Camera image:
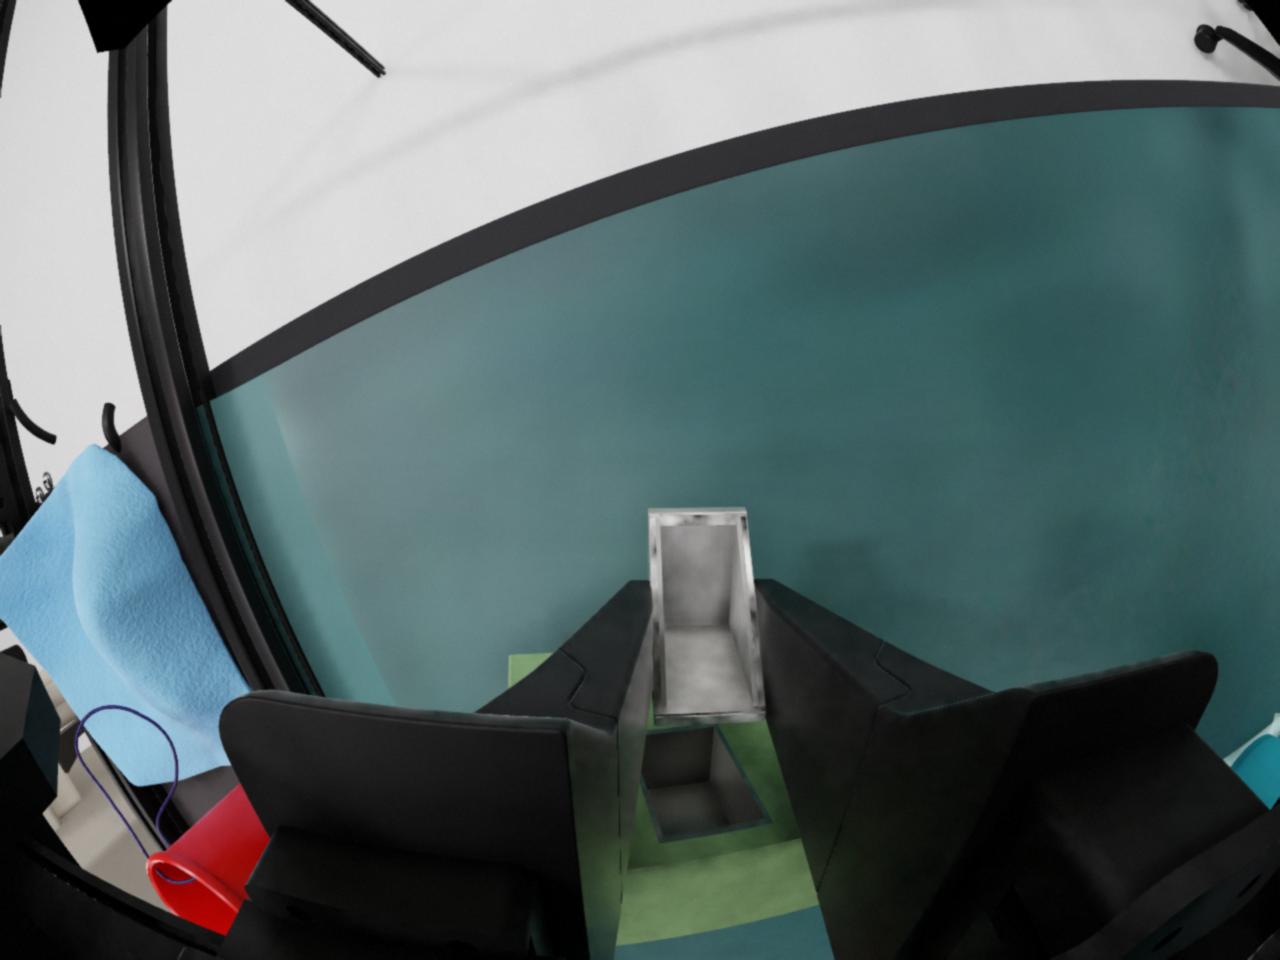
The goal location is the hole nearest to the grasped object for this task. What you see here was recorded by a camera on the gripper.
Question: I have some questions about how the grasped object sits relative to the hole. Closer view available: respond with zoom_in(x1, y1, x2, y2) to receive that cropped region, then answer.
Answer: zoom_in(420, 430, 930, 940)
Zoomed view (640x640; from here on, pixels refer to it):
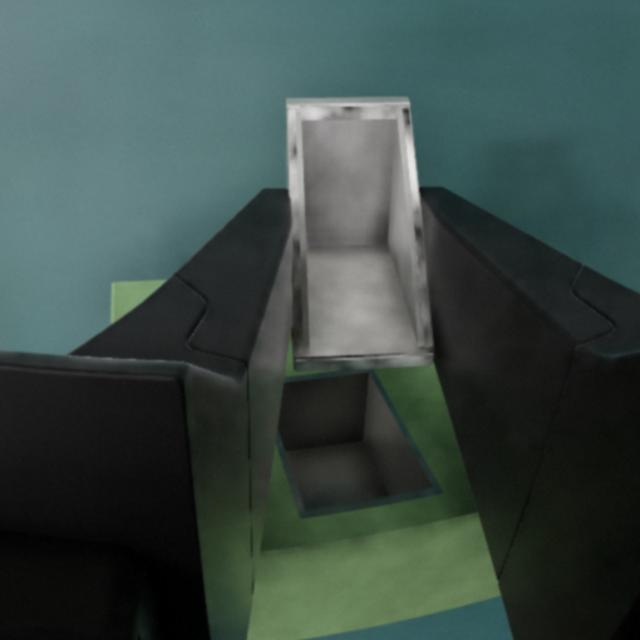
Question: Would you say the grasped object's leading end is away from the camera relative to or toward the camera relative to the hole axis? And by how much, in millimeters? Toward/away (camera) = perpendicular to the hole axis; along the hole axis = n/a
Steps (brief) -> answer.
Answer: Leading end at [351, 304], hole at [341, 433]
Gap along the axis ≈ 23.2 mm
Pushed straight in, it lands at [343, 425]
Its miss has a component of 8.3 px away from the camera
Scale that way ≈ 3.77 px/mm
Offset = 8.3 / 3.77 = 2.2 mm
=> Away, 2.2 mm
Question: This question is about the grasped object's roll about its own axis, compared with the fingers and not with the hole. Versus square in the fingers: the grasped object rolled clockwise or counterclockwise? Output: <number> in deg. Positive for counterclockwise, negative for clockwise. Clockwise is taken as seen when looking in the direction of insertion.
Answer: 1
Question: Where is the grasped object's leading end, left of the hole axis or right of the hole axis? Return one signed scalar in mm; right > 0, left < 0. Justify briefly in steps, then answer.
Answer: Leading end at [351, 304], hole at [341, 433]
Gap along the axis ≈ 23.2 mm
Pushed straight in, it lands at [343, 425]
Its miss has a component of 2.3 px right
Scale that way ≈ 6.21 px/mm
Offset = 2.3 / 6.21 = 0.4 mm
=> 0.4
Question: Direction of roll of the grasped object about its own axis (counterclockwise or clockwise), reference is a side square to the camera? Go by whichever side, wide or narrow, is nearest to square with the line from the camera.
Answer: Counterclockwise
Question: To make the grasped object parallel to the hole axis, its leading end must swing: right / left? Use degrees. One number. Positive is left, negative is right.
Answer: 0
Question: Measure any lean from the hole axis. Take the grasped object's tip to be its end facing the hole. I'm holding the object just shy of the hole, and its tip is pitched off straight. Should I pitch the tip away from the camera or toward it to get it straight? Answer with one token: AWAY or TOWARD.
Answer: TOWARD
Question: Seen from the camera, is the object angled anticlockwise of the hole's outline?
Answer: No
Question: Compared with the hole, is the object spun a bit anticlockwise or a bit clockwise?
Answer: clockwise
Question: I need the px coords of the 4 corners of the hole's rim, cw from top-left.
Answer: [263, 384], [369, 372], [433, 487], [304, 509]
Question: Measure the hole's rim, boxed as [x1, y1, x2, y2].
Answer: [263, 372, 433, 509]
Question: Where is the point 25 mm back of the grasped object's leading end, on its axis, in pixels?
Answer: [359, 152]
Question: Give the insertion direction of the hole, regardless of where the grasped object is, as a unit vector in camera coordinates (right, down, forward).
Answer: [-0.01, 0.98, 0.19]
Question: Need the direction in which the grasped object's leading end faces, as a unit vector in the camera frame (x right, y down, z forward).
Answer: [0.00, 0.96, 0.29]
